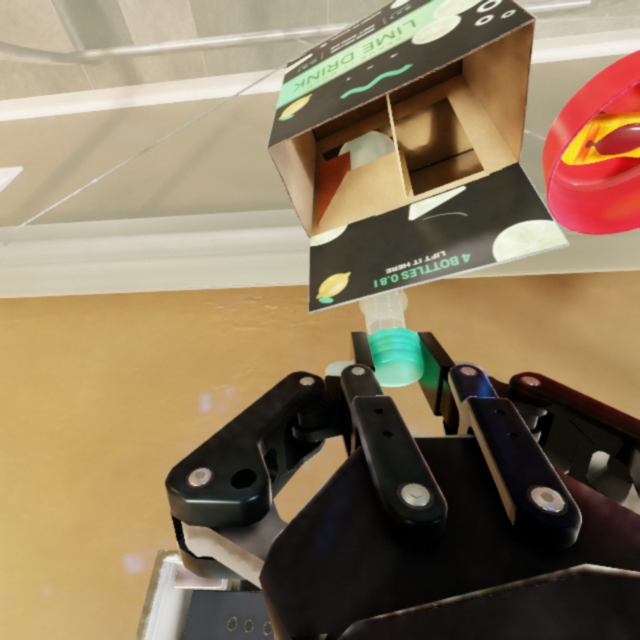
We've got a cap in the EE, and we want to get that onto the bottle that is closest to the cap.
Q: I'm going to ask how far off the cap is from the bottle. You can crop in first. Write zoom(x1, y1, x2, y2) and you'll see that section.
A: zoom(330, 280, 450, 400)
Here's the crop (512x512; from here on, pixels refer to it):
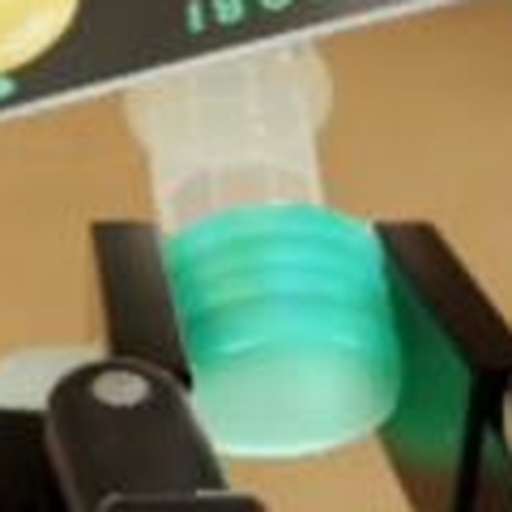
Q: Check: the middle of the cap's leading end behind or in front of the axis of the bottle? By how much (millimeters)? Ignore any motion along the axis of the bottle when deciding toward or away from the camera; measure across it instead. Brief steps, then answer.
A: Leading end at (261, 268), bottle at (239, 203)
Gap along the axis ≈ 14.2 mm
Pushed straight on, it lands at (249, 164)
Its miss has a component of 37.1 px toward the viewer
Scale that way ≈ 5.04 px/mm
Offset = 37.1 / 5.04 = 7.4 mm
So: In front, 7.4 mm
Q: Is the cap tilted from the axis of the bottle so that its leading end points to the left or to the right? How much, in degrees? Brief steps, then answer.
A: Leading end at (261, 268)
10 mm back along its center line: (273, 347)
If it were straight, that would be at (271, 347)
The difference has a component of 1.9 px to the right
At about 9.67 px/mm, that's 1.9 / 9.67 = 0.2 mm
Its back end leans asin(0.2 / 10) = 1° that way, so its leading end points to the left
So: Left, 1°
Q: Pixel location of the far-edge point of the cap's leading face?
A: (268, 329)
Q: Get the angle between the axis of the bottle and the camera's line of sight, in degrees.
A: 55°
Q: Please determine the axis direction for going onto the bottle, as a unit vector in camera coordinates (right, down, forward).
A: [0.02, -0.80, 0.60]
